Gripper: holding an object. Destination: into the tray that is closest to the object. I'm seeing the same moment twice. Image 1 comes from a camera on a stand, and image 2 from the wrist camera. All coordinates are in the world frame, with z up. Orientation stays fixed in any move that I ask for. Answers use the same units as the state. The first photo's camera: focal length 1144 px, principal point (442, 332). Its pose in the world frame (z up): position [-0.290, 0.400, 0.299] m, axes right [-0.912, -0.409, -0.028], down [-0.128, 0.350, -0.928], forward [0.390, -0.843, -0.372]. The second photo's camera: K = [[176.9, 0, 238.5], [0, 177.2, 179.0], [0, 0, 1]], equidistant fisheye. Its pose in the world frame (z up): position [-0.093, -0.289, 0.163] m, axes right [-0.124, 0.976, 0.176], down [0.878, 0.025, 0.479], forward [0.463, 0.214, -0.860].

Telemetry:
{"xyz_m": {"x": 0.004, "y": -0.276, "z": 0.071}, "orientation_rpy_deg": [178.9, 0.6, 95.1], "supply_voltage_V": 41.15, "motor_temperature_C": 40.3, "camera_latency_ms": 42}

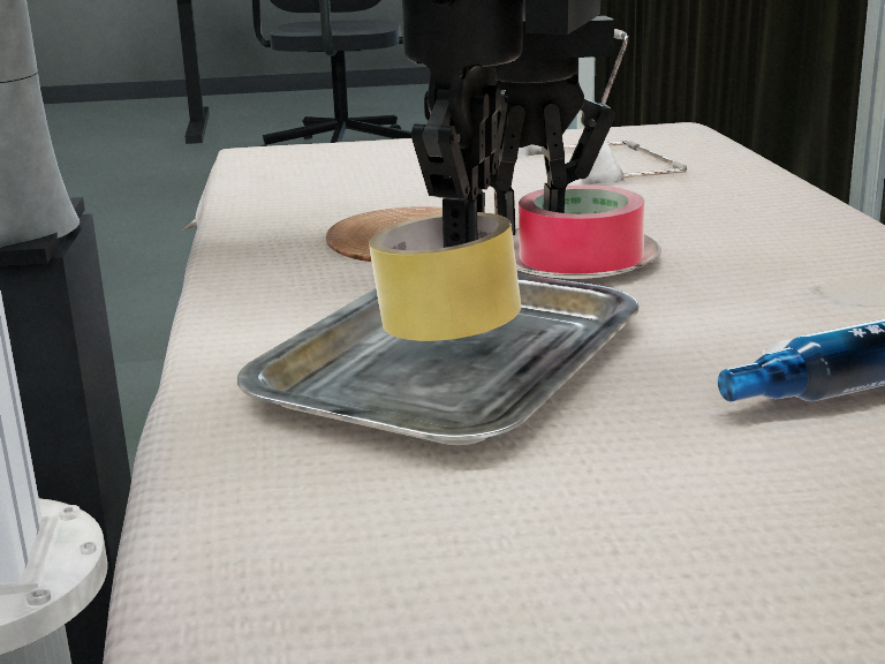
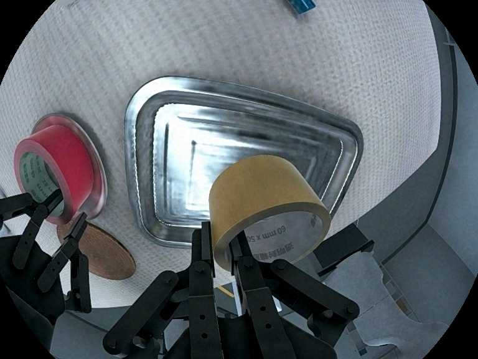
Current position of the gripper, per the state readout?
{"x": 0.004, "y": -0.276, "z": 0.071}
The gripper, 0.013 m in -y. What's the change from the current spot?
{"x": 0.000, "y": -0.013, "z": 0.000}
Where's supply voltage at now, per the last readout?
41.15 V
